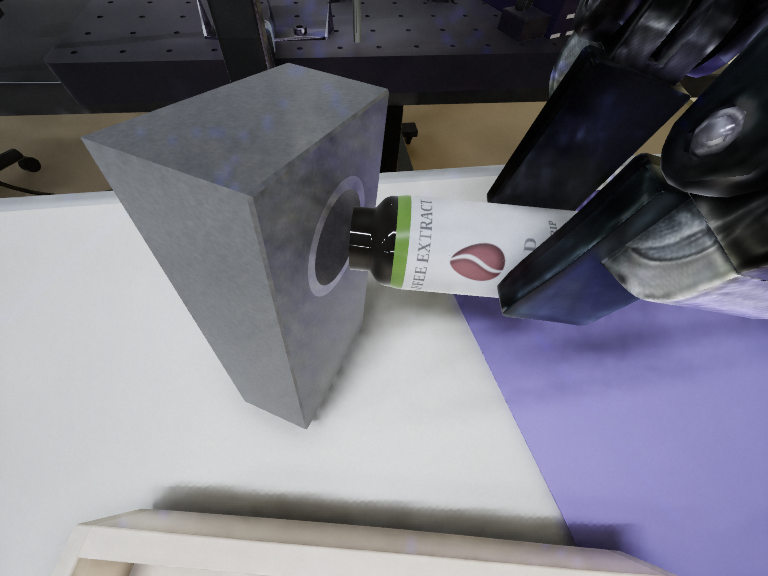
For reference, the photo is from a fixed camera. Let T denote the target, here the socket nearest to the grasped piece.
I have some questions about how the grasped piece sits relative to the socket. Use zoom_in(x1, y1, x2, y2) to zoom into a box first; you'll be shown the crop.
zoom_in(290, 70, 660, 440)
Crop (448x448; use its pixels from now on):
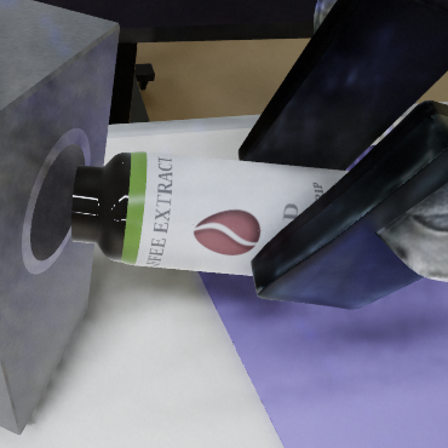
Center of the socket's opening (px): [60, 204]
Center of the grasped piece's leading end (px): [76, 203]
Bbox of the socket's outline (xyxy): [30, 144, 84, 260]
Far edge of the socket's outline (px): [77, 209]
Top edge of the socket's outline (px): [79, 146]
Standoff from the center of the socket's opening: 0.38 cm
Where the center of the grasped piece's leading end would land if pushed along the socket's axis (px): [59, 198]

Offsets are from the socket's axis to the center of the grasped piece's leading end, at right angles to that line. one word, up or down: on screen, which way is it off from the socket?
up

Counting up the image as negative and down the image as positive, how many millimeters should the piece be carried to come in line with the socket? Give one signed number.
+1.2 mm

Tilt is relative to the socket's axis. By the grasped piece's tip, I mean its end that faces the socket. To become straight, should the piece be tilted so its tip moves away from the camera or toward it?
It should be tilted so its tip moves away from the camera.

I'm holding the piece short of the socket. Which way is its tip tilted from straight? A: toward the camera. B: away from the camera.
A
